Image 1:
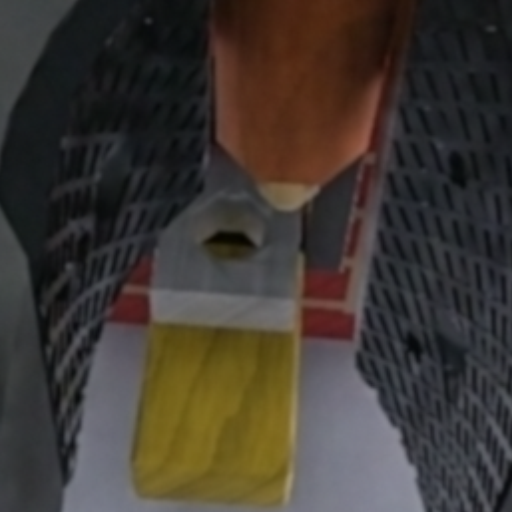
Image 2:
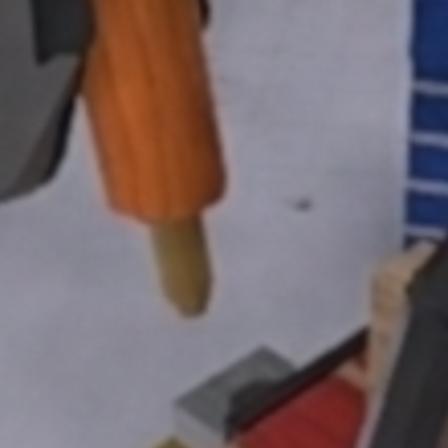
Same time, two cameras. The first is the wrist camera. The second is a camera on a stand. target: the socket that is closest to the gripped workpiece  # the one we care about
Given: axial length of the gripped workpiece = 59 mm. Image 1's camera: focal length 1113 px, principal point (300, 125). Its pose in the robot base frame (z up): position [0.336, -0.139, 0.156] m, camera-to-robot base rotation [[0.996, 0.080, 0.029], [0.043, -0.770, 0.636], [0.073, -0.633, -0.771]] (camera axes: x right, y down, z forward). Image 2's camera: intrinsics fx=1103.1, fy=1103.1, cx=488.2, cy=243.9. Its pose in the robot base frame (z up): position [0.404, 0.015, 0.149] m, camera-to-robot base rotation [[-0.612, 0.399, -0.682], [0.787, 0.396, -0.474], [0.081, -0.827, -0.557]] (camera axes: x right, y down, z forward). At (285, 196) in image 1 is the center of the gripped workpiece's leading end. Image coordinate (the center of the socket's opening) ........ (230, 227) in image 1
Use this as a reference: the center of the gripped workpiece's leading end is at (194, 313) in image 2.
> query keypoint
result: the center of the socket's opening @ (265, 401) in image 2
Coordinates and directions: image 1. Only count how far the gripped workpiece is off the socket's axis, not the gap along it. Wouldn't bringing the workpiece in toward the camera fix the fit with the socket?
No
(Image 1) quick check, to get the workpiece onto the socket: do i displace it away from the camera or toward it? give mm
away from the camera, 5.6 mm
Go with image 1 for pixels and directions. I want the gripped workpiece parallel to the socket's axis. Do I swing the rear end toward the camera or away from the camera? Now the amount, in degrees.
Away, 10.3 deg
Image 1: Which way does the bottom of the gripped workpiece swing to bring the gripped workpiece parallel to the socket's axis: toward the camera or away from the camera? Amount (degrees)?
Toward, 10.3 deg
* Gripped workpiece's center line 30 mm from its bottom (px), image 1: (302, 29)
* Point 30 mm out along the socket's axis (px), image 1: (238, 46)
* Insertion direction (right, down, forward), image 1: [-0.07, 0.63, 0.77]
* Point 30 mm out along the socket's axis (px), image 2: (256, 206)
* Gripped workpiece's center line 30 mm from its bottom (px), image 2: (145, 76)
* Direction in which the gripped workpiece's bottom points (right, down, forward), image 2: [0.05, 0.89, 0.46]
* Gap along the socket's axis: 14.6 mm
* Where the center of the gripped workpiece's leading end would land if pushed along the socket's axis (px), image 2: (201, 403)
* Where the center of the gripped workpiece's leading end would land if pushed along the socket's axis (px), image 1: (277, 273)
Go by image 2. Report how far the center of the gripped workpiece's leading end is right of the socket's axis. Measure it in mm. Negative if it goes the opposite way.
-7.9
